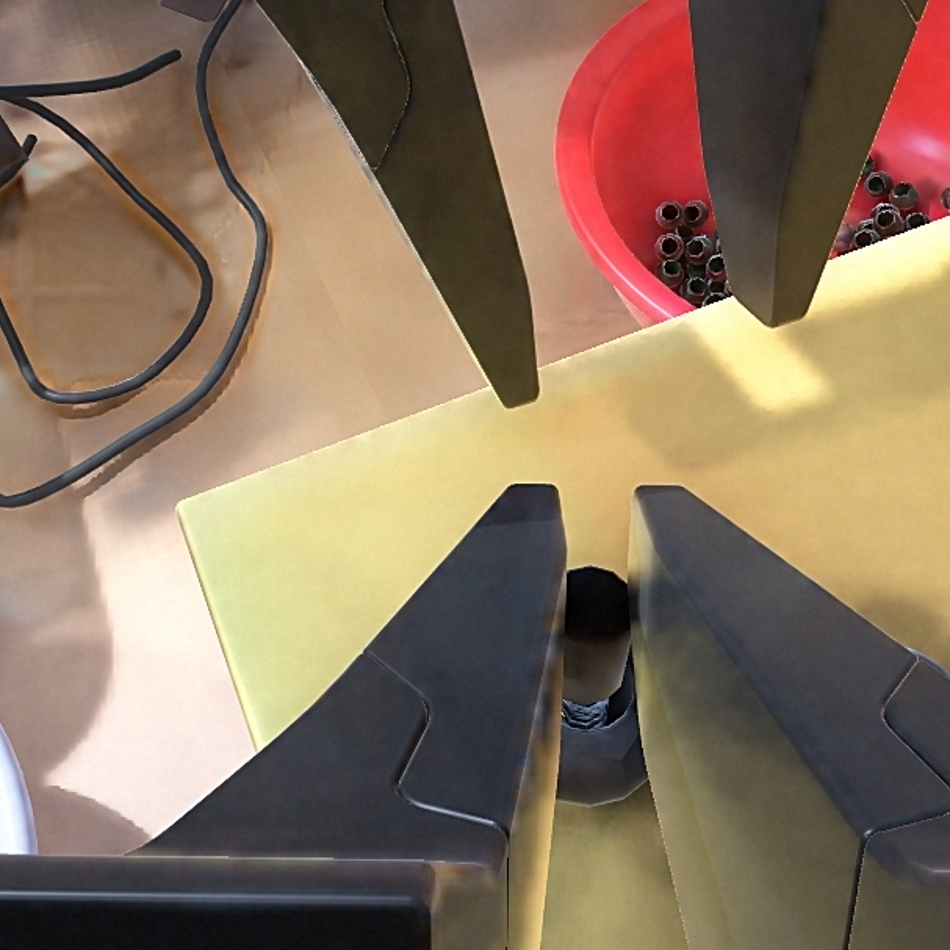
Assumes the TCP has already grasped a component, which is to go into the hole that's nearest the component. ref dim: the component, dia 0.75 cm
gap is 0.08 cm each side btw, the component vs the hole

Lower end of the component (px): (582, 667)
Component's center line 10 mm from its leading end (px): (589, 617)
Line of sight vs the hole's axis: 23°
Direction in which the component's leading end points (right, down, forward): [0.01, 0.61, 0.79]
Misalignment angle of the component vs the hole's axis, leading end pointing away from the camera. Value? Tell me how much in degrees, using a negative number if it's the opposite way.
-2
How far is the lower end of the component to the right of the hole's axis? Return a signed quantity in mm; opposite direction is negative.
0
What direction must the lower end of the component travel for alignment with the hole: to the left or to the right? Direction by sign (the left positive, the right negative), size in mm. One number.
0
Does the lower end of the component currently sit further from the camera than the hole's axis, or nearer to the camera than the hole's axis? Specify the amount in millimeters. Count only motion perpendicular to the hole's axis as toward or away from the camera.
0 mm
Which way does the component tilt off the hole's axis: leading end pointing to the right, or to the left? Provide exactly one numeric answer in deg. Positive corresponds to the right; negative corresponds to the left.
-2
